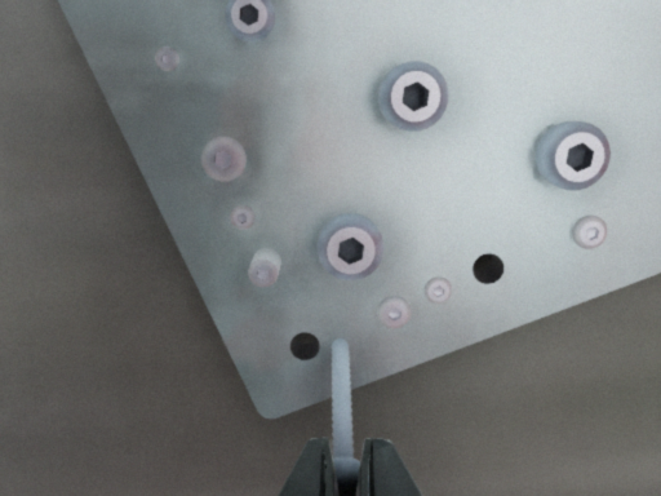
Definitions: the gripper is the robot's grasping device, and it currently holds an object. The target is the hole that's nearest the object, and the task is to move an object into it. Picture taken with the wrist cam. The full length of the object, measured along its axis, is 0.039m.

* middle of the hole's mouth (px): (304, 346)
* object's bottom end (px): (340, 344)
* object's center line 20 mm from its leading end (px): (342, 411)
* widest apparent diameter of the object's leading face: 17 px
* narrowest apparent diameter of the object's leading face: 14 px
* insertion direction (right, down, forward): [-0.01, -0.23, 0.97]
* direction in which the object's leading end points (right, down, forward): [0.00, -0.44, 0.90]
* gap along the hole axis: 1.2 mm
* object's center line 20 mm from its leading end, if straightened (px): (343, 388)
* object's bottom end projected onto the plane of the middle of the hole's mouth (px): (339, 342)

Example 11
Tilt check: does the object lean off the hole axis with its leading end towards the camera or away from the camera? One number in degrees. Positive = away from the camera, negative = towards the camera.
-13

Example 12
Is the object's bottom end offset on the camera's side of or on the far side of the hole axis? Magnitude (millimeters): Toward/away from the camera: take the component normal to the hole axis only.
0.9 mm to the camera's side

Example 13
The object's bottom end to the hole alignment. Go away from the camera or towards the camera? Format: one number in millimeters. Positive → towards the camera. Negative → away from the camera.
-0.9

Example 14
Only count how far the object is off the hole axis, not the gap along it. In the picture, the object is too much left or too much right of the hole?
Too much right

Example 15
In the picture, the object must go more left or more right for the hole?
More left
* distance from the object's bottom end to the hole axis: 7.1 mm
